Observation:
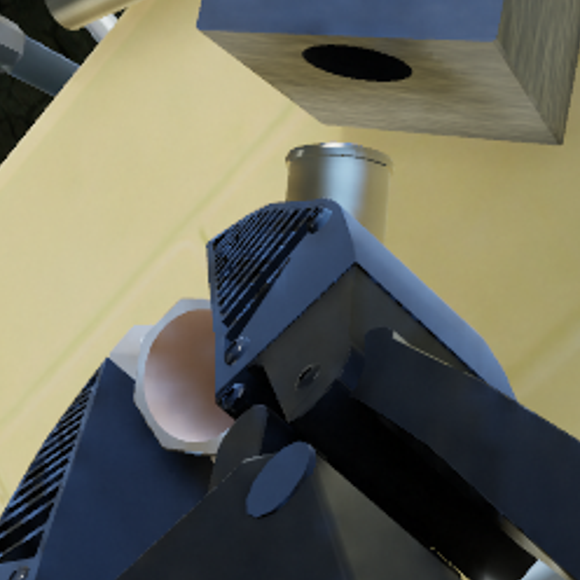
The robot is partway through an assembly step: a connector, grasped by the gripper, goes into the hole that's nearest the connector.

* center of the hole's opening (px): (356, 64)
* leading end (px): (341, 147)
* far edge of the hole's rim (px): (353, 79)
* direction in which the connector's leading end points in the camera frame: [0.11, -0.97, 0.21]
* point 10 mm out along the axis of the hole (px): (347, 108)
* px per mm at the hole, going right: 4.7
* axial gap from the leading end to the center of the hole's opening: 18.6 mm
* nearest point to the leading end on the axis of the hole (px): (339, 147)
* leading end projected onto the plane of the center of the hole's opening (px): (358, 63)
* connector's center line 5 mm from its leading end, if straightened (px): (336, 170)
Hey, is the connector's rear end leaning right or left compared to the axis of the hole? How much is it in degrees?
6° right
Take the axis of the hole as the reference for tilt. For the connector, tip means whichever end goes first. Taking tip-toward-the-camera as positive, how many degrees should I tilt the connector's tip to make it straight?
5 degrees
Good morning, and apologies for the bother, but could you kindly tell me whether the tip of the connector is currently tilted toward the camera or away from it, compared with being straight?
Away
